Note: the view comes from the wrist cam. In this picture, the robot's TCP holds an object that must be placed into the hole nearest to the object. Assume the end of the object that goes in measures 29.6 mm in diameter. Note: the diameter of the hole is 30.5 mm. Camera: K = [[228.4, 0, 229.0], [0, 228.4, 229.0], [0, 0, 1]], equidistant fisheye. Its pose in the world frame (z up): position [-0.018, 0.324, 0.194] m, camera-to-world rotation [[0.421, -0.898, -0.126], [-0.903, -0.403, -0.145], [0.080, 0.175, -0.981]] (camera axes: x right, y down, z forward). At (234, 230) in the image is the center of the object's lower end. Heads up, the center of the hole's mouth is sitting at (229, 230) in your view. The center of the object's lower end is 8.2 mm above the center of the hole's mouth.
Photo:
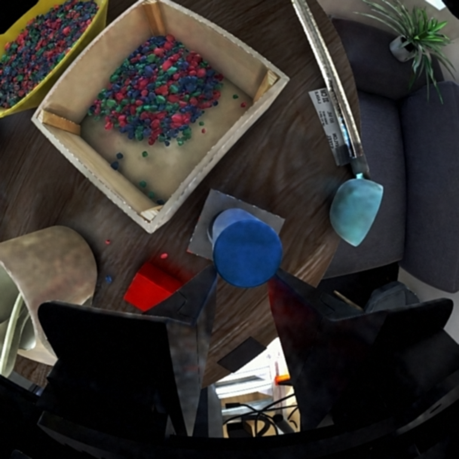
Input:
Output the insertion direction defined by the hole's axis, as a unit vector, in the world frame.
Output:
[0.00, 0.00, -1.00]

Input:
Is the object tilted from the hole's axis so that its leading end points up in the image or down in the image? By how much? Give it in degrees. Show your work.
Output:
Leading end at (234, 230)
50 mm back along its center line: (245, 249)
If it were straight, that would be at (246, 250)
The difference has a component of 1.1 px up in the image
At about 2.14 px/mm, that's 1.1 / 2.14 = 0.5 mm
Its back end leans asin(0.5 / 50) = 1° that way, so its leading end points down in the image
Answer: down, 1°

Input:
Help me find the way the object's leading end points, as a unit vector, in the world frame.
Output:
[-0.01, -0.01, -1.00]

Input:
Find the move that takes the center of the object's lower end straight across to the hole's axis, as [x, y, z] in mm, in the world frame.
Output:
[-3.0, 2.0, 0.0]

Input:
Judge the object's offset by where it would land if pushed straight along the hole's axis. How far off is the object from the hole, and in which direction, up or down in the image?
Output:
1.9 mm up

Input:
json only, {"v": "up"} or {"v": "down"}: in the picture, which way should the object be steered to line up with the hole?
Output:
{"v": "down"}

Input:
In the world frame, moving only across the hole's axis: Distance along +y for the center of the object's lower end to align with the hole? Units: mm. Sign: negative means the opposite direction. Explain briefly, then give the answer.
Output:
Move right ≈ -3.0 mm, along [0.42, -0.91, 0.00]
Move down in the image ≈ 1.9 mm, along [-0.91, -0.42, 0.00]
y: -3.0 × -0.91 + 1.9 × -0.42 = 1.9 mm
Answer: 1.9

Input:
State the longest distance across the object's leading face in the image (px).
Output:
44 px

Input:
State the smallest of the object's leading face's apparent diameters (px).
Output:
43 px

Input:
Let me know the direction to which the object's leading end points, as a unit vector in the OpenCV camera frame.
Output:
[-0.07, -0.16, 0.98]

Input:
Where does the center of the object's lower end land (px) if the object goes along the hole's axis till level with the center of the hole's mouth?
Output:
(233, 228)
